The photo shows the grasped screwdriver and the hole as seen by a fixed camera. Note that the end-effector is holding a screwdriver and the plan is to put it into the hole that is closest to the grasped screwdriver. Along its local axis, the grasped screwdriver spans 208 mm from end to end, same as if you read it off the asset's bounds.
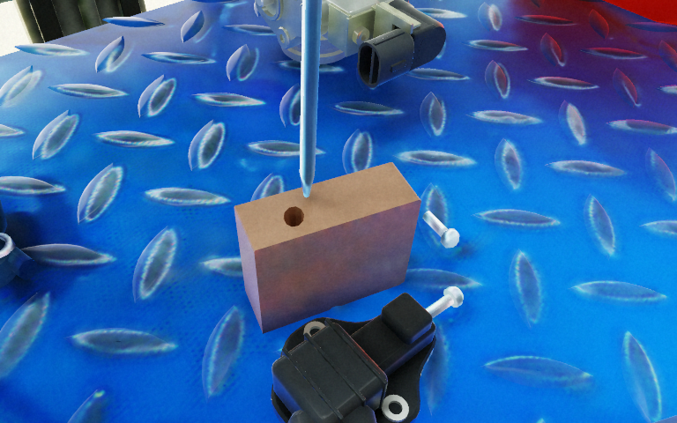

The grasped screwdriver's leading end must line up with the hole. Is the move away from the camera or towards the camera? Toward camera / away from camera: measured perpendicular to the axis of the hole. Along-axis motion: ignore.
towards
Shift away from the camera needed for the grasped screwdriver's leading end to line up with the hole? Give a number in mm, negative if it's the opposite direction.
-8.1
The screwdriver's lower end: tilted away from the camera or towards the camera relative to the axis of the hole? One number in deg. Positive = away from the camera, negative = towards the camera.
0
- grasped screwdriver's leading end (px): [306, 194]
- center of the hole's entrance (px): [293, 216]
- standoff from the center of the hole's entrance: 0.1 mm
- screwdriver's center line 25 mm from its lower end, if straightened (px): [306, 124]
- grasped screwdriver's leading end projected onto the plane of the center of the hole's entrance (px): [306, 195]
